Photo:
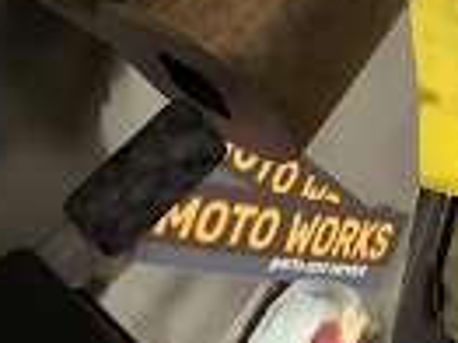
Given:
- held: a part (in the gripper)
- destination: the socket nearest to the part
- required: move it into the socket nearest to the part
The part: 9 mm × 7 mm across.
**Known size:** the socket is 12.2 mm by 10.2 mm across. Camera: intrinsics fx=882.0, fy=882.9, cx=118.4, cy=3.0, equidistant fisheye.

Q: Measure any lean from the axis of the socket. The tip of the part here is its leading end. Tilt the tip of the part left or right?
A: Left
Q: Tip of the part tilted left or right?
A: Right
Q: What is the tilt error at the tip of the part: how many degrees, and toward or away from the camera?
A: 8° toward the camera
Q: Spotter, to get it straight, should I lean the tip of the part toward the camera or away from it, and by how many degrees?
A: Away from the camera, 8°
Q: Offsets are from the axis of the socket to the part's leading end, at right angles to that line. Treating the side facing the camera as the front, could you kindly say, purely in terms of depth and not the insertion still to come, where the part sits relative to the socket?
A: In front of it
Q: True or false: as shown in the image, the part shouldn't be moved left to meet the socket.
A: False
